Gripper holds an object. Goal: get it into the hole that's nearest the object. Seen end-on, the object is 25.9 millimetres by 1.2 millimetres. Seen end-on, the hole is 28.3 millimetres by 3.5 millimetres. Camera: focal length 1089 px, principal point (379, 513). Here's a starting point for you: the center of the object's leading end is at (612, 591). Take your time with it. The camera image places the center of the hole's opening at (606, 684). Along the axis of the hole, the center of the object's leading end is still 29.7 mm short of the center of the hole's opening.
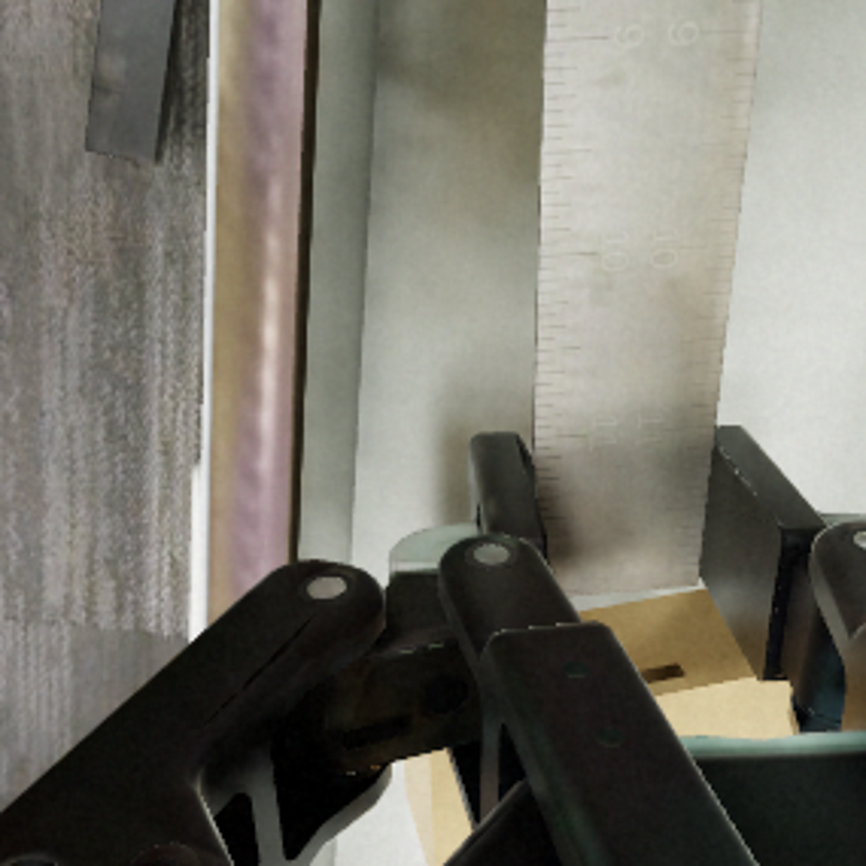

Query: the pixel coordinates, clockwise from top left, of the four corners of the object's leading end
(527, 596), (695, 582), (698, 586), (528, 600)

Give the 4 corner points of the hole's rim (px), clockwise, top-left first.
(525, 692), (678, 663), (686, 676), (531, 706)

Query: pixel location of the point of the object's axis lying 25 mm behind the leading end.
(623, 439)

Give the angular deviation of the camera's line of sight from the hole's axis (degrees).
46

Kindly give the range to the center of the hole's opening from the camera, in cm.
19.6 cm

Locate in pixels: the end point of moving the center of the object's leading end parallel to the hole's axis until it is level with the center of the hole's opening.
(601, 729)

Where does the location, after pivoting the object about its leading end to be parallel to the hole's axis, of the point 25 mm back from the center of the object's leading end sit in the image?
(624, 450)

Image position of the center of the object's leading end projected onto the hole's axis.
(617, 548)

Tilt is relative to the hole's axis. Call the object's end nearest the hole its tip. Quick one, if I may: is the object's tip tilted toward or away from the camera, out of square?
Toward

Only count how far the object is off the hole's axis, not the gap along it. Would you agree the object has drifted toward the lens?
Yes

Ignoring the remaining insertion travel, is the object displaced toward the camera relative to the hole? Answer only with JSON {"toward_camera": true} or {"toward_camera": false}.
{"toward_camera": true}

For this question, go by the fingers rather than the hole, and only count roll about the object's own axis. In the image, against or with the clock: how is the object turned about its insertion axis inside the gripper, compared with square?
against the clock

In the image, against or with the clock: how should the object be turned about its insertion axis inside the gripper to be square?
with the clock

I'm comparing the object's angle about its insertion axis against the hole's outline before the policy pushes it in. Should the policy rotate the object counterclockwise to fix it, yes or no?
Yes.
